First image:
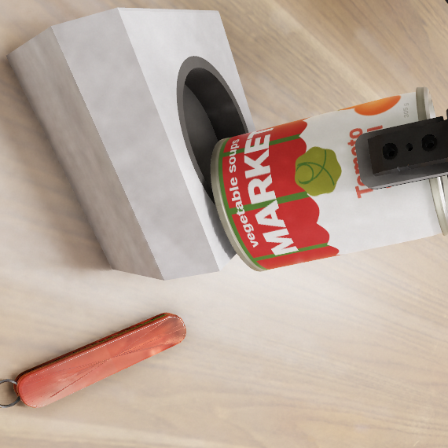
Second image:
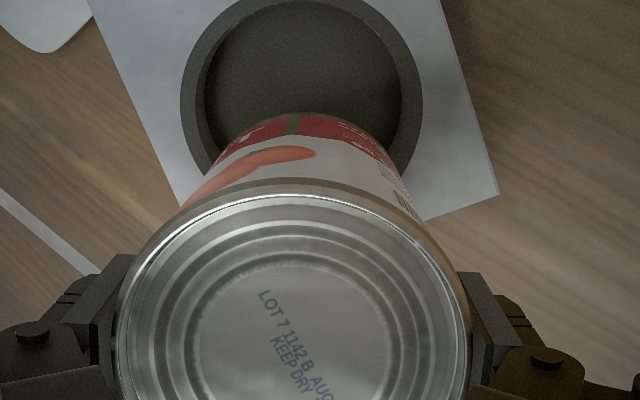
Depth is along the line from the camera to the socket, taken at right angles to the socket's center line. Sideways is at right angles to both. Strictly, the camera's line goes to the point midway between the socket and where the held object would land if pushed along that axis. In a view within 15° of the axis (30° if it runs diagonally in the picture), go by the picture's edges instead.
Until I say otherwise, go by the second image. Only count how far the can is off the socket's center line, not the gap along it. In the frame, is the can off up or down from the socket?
down

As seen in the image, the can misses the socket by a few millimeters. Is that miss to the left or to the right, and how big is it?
To the right, 1.0 mm

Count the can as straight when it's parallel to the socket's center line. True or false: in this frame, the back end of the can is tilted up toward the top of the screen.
True

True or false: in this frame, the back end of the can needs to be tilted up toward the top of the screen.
False

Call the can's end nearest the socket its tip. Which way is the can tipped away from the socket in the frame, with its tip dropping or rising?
dropping
